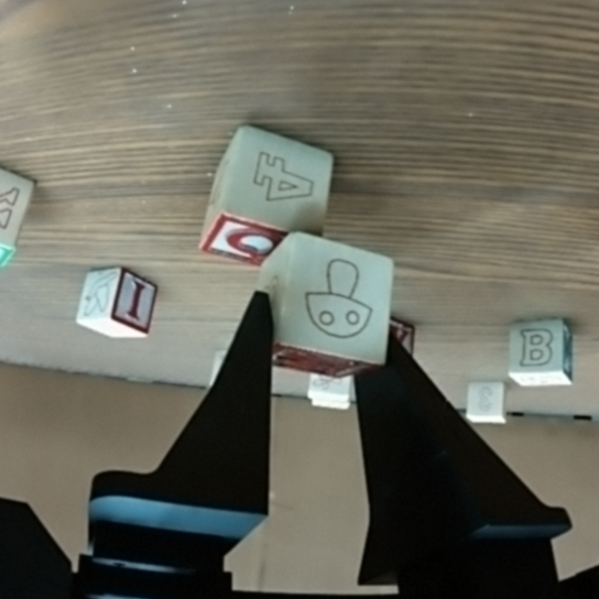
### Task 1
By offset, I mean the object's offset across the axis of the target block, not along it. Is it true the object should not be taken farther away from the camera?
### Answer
No
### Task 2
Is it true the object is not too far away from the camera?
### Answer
Yes
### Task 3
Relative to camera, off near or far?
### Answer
Near
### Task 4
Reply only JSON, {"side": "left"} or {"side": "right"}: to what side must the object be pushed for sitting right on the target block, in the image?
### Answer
{"side": "left"}
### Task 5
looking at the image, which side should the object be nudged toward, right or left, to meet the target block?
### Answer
left
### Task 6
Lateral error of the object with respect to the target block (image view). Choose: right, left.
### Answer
Right
